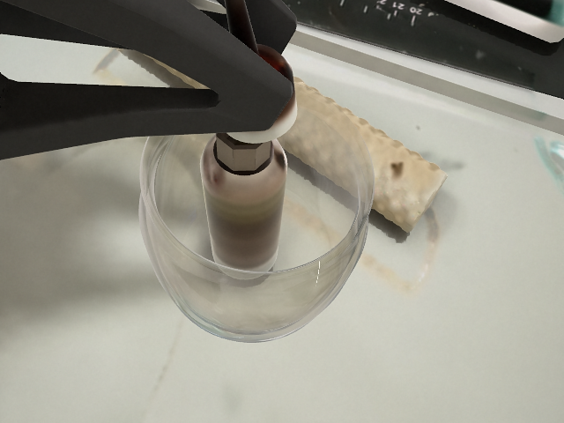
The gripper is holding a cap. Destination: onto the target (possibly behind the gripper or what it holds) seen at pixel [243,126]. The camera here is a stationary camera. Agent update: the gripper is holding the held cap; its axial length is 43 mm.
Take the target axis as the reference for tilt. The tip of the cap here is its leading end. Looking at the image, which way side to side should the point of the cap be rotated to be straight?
Left

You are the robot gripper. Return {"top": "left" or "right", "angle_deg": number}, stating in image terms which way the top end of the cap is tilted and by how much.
{"top": "left", "angle_deg": 10}

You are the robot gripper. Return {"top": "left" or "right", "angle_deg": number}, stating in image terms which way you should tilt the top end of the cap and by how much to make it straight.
{"top": "right", "angle_deg": 10}

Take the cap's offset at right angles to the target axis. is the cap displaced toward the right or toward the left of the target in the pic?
toward the right

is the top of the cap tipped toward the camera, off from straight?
no
